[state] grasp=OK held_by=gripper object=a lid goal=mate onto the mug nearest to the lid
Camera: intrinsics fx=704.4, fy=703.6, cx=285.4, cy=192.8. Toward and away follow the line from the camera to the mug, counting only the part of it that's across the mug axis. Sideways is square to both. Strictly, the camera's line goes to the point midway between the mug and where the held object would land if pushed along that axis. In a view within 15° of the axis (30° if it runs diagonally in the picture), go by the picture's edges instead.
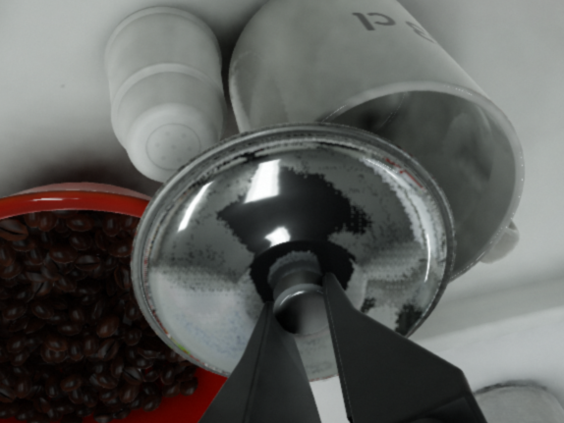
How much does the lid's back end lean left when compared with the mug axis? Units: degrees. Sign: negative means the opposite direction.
4
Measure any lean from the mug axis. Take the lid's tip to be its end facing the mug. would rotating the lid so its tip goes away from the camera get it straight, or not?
no
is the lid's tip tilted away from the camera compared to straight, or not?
yes
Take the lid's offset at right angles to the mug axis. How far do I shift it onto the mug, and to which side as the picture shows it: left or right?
35.4 mm to the right
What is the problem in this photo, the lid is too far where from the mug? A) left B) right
A
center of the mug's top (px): (400, 205)
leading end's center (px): (296, 265)
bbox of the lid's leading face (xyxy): [131, 121, 454, 379]
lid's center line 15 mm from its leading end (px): (302, 299)
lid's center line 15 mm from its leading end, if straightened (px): (307, 299)
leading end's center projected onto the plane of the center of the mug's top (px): (290, 249)
